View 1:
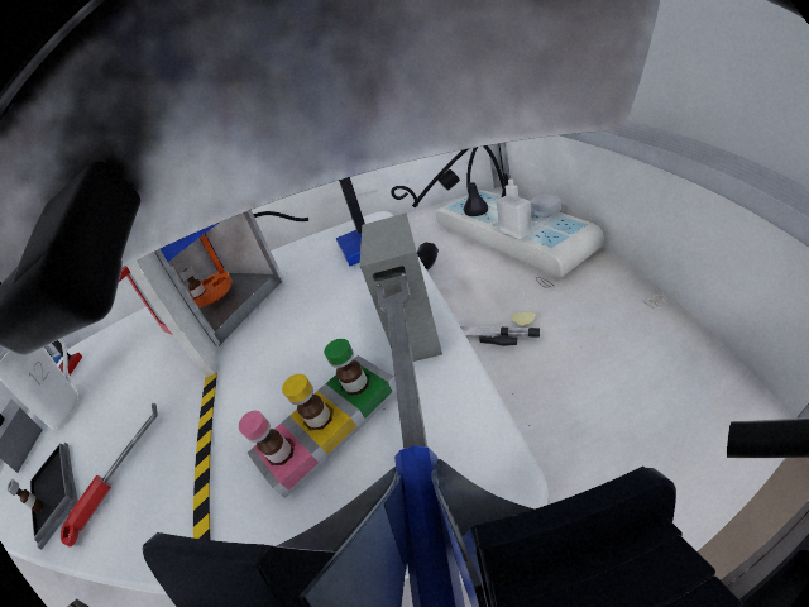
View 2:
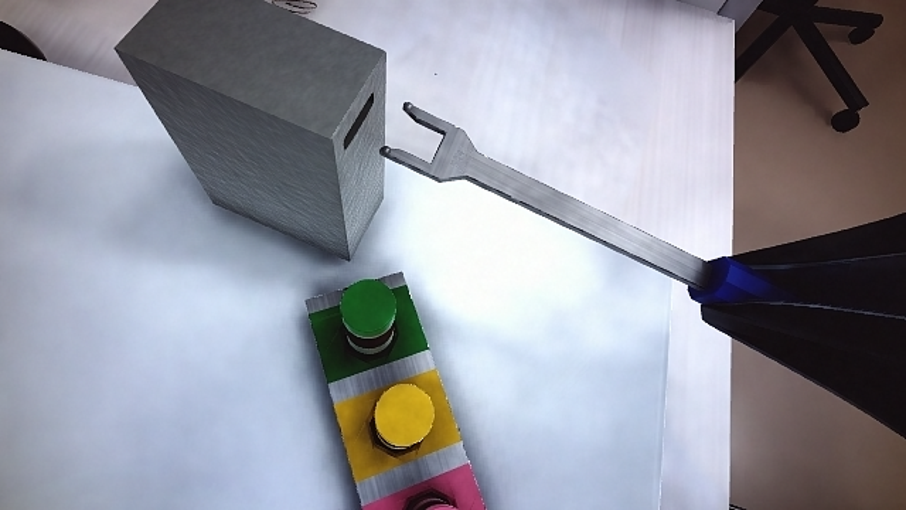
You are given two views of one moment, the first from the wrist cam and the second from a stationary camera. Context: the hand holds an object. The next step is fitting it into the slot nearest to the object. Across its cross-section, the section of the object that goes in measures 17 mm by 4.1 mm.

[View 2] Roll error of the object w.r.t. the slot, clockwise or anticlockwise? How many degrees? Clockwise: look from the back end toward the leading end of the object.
Anticlockwise, 9°

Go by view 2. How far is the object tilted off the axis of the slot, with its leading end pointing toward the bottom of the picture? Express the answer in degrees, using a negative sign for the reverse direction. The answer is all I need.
-3

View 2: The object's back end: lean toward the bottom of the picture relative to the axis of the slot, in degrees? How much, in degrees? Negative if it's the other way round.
3

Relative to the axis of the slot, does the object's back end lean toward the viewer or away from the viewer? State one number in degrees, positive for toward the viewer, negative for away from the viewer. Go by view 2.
-5

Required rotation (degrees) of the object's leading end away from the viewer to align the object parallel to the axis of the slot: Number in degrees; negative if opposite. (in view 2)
5

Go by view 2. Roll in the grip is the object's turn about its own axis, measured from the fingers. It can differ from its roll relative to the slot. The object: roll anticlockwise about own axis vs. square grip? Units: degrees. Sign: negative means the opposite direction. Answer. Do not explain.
11
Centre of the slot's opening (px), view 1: (389, 274)
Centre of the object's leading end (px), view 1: (391, 279)
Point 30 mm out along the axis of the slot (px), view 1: (392, 305)
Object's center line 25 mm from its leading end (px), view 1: (395, 310)
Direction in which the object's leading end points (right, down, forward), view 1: [-0.11, -0.65, 0.75]
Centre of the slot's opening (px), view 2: (359, 121)
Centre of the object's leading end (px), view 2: (392, 126)
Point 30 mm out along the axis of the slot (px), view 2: (459, 163)
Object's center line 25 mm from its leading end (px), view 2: (475, 166)
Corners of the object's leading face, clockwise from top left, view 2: (405, 98), (404, 105), (378, 155), (378, 150)
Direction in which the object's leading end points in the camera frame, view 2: [-0.91, -0.42, -0.06]
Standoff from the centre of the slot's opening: 9.3 mm
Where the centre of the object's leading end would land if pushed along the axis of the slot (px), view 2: (360, 113)
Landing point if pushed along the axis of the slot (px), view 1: (390, 270)

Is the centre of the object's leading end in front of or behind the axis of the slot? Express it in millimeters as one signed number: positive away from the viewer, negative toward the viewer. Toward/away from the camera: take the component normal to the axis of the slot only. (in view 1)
-2.2

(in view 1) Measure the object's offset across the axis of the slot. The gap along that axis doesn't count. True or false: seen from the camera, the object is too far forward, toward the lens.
True
